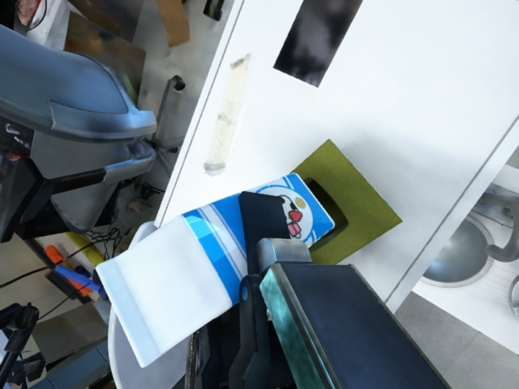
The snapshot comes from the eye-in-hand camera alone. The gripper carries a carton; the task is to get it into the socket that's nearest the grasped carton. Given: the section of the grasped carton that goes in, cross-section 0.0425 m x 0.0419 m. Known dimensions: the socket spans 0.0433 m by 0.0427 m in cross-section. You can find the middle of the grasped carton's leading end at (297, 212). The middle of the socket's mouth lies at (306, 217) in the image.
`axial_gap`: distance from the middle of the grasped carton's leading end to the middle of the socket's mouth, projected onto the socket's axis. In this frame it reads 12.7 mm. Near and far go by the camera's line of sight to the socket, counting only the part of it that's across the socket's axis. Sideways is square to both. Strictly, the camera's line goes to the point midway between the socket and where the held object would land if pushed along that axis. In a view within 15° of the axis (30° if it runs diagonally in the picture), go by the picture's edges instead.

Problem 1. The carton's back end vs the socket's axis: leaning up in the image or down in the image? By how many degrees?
0°
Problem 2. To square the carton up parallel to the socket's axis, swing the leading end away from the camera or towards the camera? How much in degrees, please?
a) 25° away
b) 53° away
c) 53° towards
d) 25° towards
a
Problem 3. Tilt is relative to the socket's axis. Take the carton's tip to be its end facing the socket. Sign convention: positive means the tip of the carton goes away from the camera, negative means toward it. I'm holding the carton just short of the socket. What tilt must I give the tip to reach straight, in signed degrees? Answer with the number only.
25
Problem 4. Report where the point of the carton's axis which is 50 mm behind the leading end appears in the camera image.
(239, 245)
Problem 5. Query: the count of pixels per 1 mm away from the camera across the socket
1.4
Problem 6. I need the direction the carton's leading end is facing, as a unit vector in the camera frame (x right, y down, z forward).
[0.69, -0.29, 0.66]
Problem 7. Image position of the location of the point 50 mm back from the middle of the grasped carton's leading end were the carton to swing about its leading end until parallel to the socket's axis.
(268, 227)
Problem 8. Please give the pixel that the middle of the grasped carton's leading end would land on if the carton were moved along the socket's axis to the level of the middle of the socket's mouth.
(302, 209)
